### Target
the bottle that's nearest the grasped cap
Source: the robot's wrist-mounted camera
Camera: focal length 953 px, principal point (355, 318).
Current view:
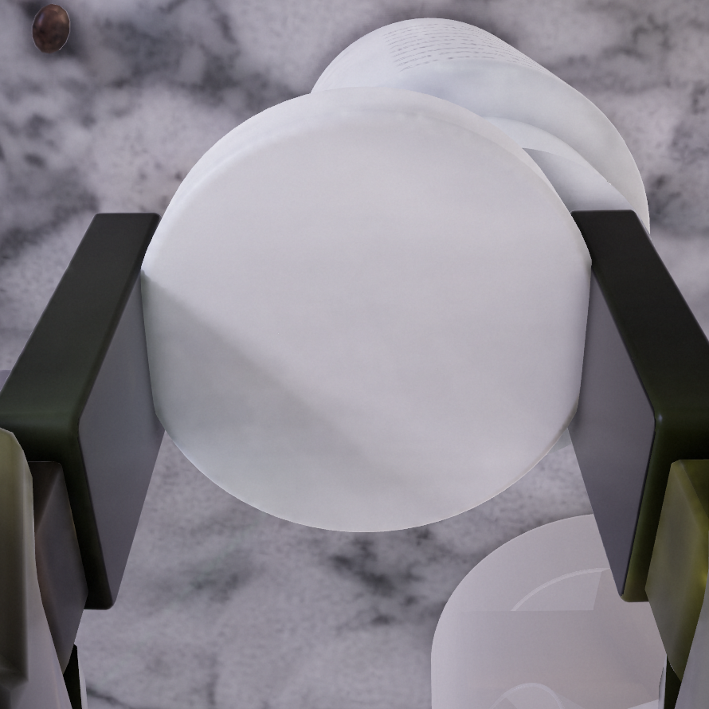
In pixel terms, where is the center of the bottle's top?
(492, 317)

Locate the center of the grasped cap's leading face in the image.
(365, 300)

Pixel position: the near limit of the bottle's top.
(455, 151)

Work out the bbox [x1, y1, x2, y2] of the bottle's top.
[321, 145, 664, 467]

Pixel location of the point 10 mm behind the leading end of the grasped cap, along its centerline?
(367, 341)

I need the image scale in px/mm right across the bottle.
8.5

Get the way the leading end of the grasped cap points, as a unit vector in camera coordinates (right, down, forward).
[-0.01, -0.43, 0.90]

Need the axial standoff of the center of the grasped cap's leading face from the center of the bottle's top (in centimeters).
0.72 cm

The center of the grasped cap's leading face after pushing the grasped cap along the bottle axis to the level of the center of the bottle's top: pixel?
(363, 278)

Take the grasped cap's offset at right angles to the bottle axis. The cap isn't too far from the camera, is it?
No, it isn't.

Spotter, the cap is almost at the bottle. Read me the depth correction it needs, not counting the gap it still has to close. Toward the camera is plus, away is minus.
-8.7 mm

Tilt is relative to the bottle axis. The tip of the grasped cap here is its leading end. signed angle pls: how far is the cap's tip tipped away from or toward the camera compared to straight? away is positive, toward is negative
-3°

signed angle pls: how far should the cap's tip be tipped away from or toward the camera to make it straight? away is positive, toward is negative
+3°

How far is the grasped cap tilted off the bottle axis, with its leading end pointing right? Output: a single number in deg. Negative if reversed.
1
